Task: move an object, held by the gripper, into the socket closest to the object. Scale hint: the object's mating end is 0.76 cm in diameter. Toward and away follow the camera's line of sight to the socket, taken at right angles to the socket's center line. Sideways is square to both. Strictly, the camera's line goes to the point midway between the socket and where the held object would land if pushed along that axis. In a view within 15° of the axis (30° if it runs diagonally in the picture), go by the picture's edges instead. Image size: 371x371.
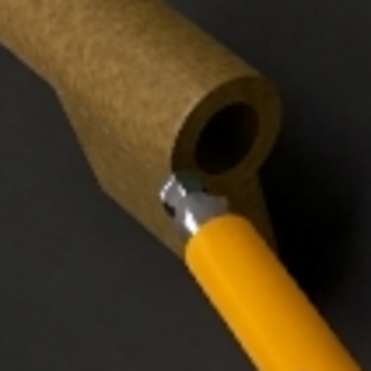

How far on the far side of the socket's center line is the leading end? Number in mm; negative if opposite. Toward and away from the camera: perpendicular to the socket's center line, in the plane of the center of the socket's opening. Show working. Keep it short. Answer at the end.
Leading end at (175, 184), socket at (227, 139)
Gap along the axis ≈ 3.0 mm
Pushed straight in, it lands at (158, 170)
Its miss has a component of 34.1 px towards the camera
Scale that way ≈ 6.08 px/mm
Offset = 34.1 / 6.08 = 5.6 mm
So: -5.6

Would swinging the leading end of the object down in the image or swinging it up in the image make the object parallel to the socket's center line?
Down

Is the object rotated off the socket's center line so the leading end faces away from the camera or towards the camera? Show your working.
If it were straight, the object would be seen about 51° from end-on
It's seen about 41° from end-on
Its back end leans 51 - 41 = 10° towards the camera, so its leading end points away from the camera
So: Away

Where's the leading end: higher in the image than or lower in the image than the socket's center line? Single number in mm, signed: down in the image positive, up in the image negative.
7.1

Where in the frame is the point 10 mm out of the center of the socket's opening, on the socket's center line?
(286, 185)

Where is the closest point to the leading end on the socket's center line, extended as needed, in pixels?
(244, 152)

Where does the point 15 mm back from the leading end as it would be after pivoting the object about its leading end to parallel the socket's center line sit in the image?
(265, 260)
